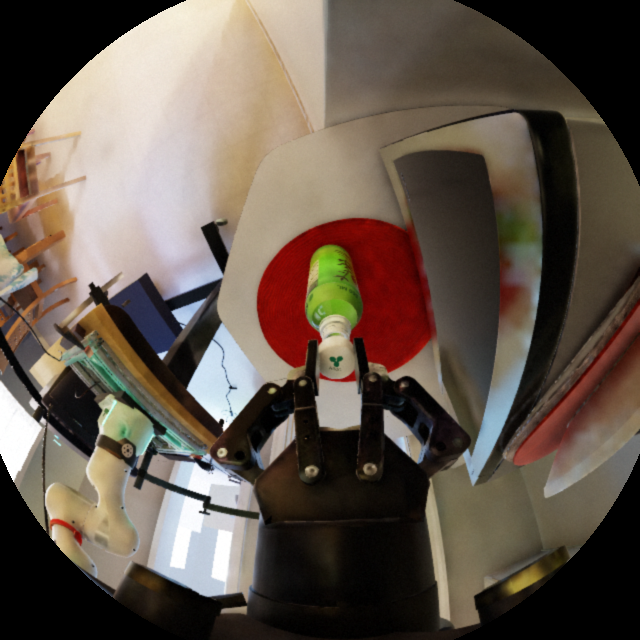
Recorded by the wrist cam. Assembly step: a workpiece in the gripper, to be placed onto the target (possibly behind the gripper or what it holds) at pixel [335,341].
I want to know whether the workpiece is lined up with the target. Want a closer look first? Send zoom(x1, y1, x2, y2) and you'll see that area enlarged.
zoom(280, 280, 380, 380)
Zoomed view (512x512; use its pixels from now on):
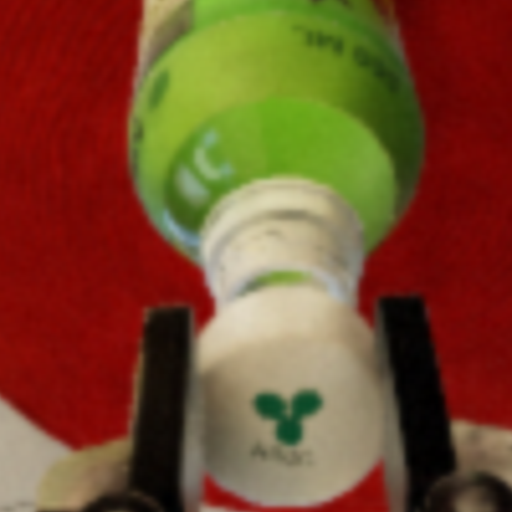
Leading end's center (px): (286, 371)
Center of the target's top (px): (286, 315)
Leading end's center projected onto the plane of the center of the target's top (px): (280, 251)
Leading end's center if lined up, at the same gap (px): (293, 436)
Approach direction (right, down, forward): [0.02, -0.57, 0.82]
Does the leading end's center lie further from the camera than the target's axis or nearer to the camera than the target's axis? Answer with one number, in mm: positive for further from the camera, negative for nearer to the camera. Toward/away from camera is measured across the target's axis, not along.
-14.7
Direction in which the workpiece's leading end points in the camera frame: [0.04, -0.33, 0.94]
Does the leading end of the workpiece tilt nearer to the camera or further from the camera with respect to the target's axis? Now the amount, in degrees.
Further, 15°
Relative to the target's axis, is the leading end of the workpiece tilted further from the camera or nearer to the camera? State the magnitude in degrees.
Further, 15°
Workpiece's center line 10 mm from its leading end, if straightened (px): (289, 415)
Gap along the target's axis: 30.9 mm
